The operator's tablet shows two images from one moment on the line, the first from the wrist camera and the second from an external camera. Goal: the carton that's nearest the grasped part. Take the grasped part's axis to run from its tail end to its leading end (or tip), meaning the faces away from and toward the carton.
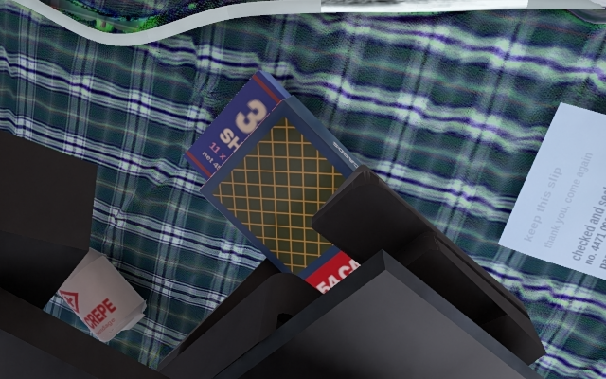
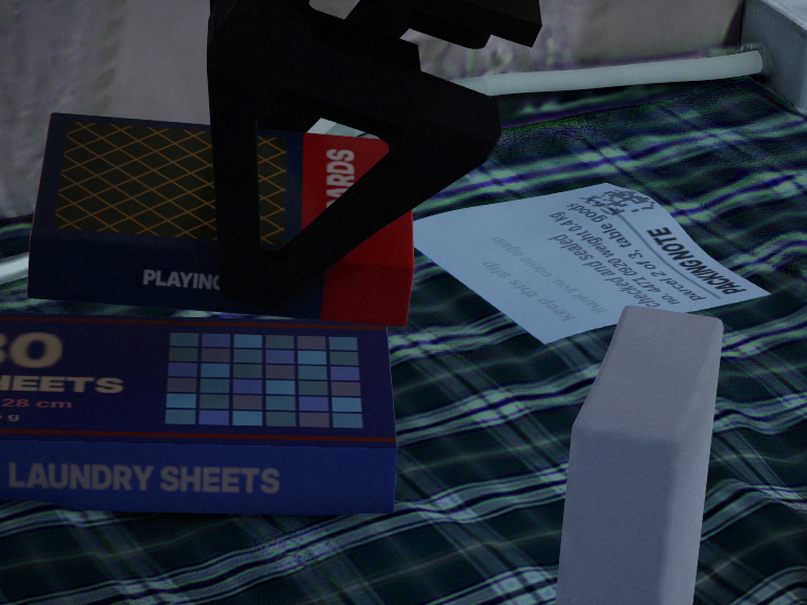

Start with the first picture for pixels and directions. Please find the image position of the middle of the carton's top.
x=292, y=189
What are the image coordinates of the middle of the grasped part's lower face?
x=319, y=206
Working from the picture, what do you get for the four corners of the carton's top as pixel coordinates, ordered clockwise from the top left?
x=257, y=68, x=411, y=225, x=323, y=300, x=180, y=156
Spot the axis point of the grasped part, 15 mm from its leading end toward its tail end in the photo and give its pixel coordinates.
x=312, y=219
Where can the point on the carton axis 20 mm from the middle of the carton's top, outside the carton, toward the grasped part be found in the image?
x=283, y=198
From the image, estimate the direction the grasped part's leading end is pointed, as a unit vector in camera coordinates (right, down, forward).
[0.24, -0.33, 0.91]
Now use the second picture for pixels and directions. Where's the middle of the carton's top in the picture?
x=157, y=376
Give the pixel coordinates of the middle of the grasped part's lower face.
x=221, y=248
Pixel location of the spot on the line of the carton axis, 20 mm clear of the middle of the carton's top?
x=158, y=303
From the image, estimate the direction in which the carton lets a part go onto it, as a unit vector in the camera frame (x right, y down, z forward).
[-0.05, 0.89, 0.45]
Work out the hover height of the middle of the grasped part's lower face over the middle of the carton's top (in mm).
29 mm
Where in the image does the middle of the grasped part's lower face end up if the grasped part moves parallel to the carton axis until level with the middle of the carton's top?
x=218, y=352
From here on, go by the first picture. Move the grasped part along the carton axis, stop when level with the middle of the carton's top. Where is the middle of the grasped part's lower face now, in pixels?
x=327, y=193
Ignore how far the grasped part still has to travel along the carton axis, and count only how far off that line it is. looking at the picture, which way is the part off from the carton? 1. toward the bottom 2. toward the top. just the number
1
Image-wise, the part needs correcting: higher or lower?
Higher
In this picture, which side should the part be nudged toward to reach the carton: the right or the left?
It should be nudged toward the left.
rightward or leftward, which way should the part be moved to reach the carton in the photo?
leftward
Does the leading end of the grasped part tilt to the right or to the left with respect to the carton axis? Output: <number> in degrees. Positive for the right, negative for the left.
3
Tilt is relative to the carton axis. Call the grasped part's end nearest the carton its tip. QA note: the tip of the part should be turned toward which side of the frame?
Left
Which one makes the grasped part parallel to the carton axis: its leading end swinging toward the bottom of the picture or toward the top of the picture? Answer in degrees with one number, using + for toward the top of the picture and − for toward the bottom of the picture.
-7
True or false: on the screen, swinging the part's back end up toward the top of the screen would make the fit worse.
False
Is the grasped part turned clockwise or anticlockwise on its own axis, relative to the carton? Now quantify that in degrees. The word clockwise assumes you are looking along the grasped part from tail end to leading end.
Clockwise, 1°
